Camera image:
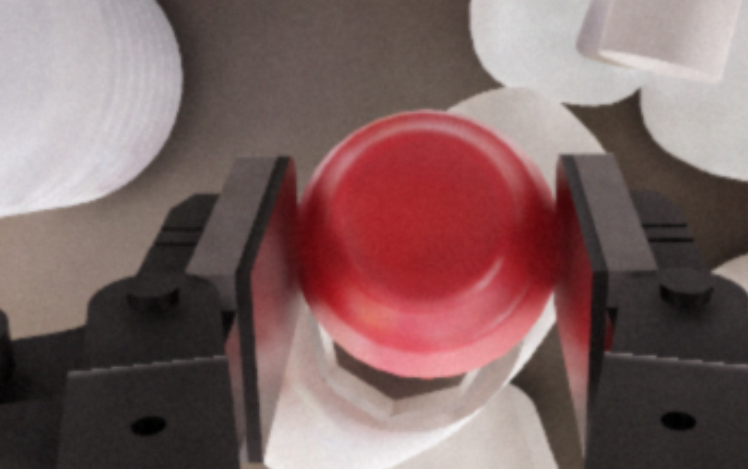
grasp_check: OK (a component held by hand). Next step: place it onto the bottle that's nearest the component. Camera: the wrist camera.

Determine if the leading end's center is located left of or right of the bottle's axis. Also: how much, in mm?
right, 3.0 mm

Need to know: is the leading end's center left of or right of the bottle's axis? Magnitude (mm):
right, 3.0 mm
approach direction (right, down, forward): [-0.01, -0.03, 1.00]
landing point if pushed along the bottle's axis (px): (428, 236)

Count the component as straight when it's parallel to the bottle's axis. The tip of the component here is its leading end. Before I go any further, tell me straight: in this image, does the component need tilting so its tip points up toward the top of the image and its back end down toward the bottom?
Yes

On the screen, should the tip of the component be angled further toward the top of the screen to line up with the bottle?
Yes
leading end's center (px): (427, 242)

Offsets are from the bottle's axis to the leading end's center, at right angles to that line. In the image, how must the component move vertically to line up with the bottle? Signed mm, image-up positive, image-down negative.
-12.2 mm

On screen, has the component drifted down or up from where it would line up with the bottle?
Up
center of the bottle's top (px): (406, 324)
